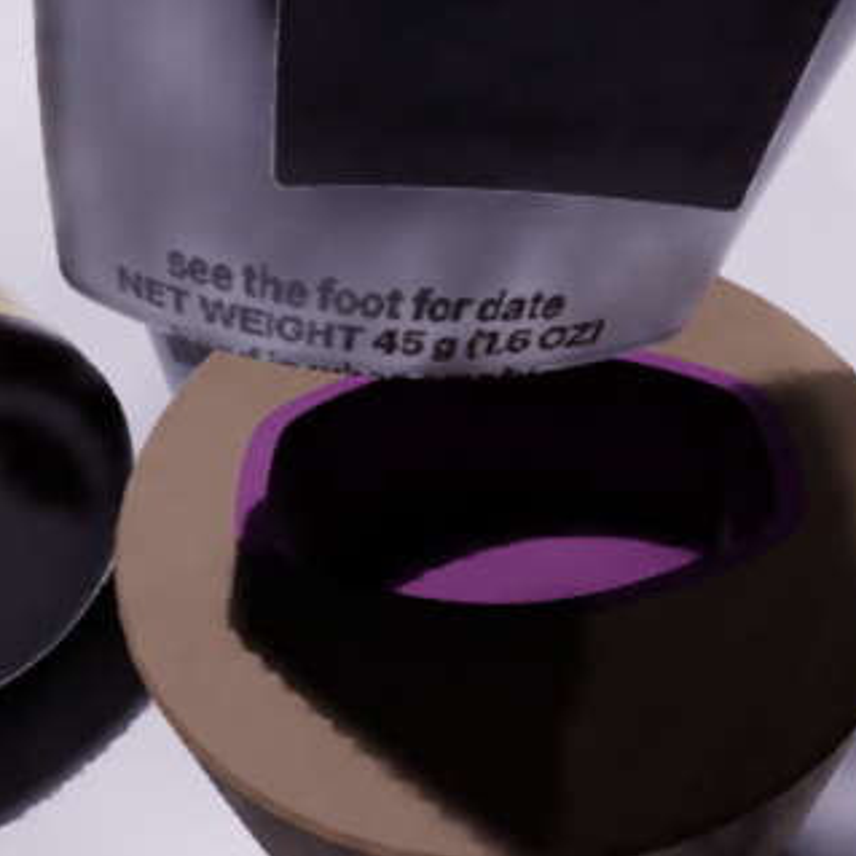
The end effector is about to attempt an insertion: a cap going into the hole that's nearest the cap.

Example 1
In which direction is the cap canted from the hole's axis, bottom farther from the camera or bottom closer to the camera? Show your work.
If it were straight, the cap would be seen about 58° from end-on
It's seen about 49° from end-on
Its upper end leans 58 - 49 = 9° closer to the camera, so its bottom points farther from the camera
Answer: Farther

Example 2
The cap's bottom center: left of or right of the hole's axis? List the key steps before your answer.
Bottom at (386, 222), hole at (519, 461)
Gap along the axis ≈ 26.2 mm
Pushed straight in, it lands at (414, 464)
Its miss has a component of 105.1 px left
Scale that way ≈ 10.84 px/mm
Offset = 105.1 / 10.84 = 9.7 mm
Answer: Left

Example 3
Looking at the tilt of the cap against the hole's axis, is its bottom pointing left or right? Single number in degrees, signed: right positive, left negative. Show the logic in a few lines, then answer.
Bottom at (386, 222)
10 mm back along its center line: (409, 112)
If it were straight, that would be at (376, 101)
The difference has a component of 34.0 px right
At about 15.18 px/mm, that's 34.0 / 15.18 = 2.2 mm
Its upper end leans asin(2.2 / 10) = 13° that way, so its bottom points left
Answer: -13
